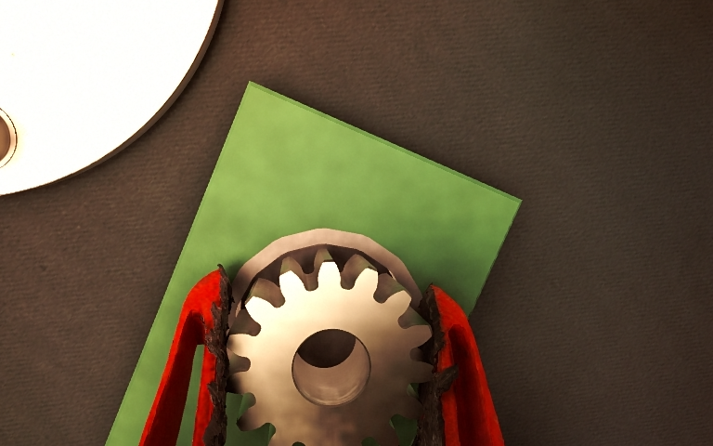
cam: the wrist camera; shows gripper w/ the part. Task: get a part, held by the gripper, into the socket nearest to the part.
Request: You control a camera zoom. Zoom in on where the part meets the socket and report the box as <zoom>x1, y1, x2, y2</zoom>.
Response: <zoom>130, 116, 460, 446</zoom>
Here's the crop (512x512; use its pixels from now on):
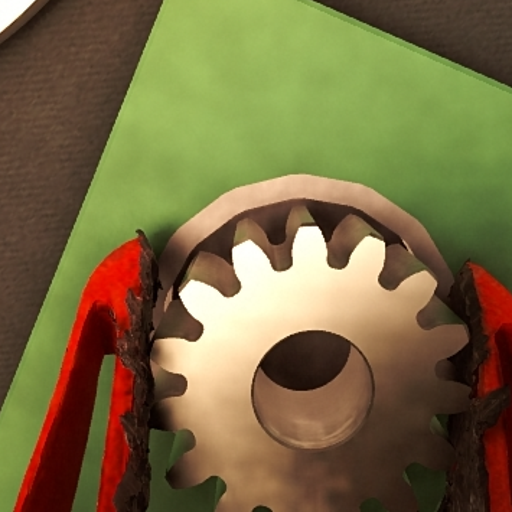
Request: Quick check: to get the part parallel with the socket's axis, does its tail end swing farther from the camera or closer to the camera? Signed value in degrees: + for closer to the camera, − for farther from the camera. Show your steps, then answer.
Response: If it were straight, the part would be seen about 20° from end-on
It's seen about 14° from end-on
Its tail end leans 20 - 14 = 6° closer to the camera, so its leading end points farther from the camera
Final answer: -6
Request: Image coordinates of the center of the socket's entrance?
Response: [302, 334]
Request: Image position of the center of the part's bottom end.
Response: [302, 342]
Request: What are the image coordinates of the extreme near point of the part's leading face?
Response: [281, 207]
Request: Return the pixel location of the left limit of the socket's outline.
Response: [162, 359]
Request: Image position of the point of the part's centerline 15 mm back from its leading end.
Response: [308, 368]
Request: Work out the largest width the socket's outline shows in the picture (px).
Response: 277
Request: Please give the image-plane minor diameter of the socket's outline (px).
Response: 263
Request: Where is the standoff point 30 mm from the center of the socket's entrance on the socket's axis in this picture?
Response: [314, 415]
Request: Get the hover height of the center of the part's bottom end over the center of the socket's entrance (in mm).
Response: 2.7
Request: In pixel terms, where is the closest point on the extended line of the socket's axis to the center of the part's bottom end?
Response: [303, 340]
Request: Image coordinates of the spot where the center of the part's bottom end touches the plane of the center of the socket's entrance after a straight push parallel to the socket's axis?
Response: [301, 336]
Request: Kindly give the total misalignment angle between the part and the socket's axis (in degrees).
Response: 6
